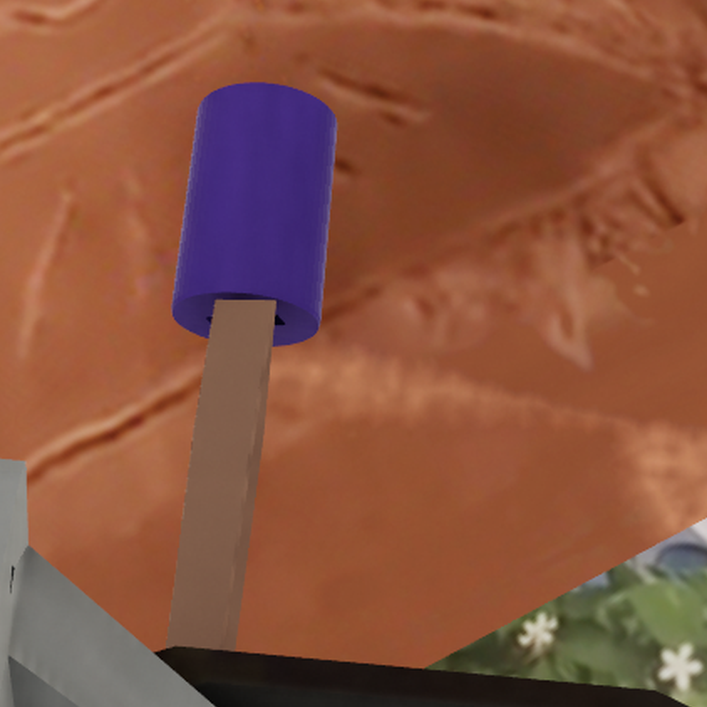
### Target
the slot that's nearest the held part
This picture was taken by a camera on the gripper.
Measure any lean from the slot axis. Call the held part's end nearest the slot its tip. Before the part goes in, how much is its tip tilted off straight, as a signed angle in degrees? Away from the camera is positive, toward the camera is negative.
-10°
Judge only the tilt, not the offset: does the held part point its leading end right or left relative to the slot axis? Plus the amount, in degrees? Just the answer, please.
right, 1°
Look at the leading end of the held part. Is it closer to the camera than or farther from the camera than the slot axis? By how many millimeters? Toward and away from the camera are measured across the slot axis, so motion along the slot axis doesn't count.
closer, 8.3 mm
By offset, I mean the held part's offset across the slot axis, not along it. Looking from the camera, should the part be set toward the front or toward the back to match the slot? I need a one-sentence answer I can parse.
It should be set toward the back.
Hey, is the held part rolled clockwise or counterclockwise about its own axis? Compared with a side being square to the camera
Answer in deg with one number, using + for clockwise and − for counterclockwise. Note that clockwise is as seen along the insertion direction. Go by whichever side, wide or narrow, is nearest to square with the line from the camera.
-31
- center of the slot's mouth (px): (245, 321)
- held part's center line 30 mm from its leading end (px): (210, 568)
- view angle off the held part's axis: 78°
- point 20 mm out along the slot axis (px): (227, 483)
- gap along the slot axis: 0.7 mm
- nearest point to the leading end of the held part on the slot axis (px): (244, 326)
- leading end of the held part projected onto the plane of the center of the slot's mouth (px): (246, 294)
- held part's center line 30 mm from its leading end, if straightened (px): (216, 565)
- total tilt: 10°
